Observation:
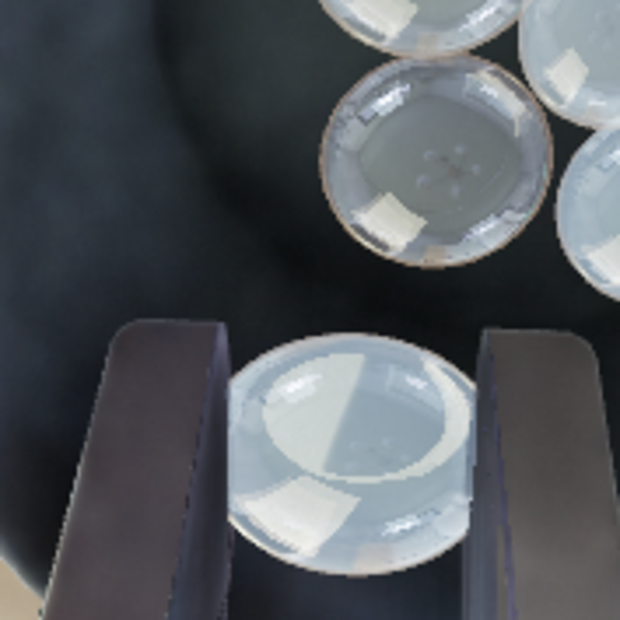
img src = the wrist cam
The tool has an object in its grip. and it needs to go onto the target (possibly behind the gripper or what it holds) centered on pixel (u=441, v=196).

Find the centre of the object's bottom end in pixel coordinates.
(354, 417)
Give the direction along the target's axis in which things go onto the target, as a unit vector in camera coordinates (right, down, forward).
[-0.01, -0.55, 0.84]
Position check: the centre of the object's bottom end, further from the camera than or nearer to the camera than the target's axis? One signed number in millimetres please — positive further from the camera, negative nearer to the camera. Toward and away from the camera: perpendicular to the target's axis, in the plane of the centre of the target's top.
2.2
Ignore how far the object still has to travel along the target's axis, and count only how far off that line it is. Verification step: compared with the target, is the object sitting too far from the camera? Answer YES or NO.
YES
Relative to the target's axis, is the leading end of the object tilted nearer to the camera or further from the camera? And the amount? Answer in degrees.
nearer, 8 degrees
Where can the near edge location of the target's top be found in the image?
(437, 131)
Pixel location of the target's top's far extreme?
(445, 257)
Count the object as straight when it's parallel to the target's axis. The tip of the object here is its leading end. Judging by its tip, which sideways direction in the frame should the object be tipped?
Left
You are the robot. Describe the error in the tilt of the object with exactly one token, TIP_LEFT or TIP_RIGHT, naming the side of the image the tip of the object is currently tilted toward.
TIP_RIGHT
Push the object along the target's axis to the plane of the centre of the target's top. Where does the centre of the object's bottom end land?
(347, 229)
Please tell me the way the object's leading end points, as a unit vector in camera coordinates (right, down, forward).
[0.05, -0.66, 0.75]
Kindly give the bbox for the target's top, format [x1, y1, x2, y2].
[370, 132, 514, 256]
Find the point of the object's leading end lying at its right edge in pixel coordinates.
(491, 413)
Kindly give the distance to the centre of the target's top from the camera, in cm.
11.0 cm
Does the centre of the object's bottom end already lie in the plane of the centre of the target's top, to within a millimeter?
no
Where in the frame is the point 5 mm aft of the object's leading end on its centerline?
(351, 475)
